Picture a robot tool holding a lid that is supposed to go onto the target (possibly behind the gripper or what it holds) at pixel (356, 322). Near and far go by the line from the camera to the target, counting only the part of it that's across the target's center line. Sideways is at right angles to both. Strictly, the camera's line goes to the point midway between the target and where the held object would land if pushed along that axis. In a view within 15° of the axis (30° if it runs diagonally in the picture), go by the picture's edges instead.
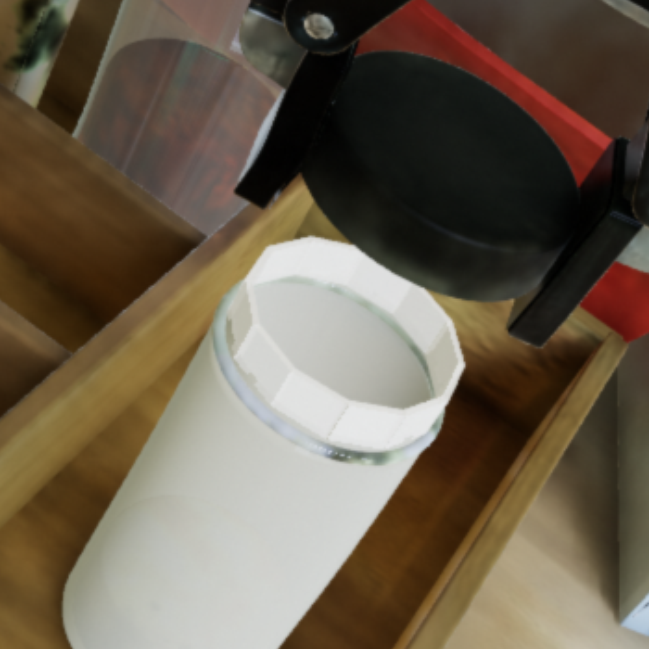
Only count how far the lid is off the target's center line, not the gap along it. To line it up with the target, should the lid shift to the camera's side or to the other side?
the camera's side
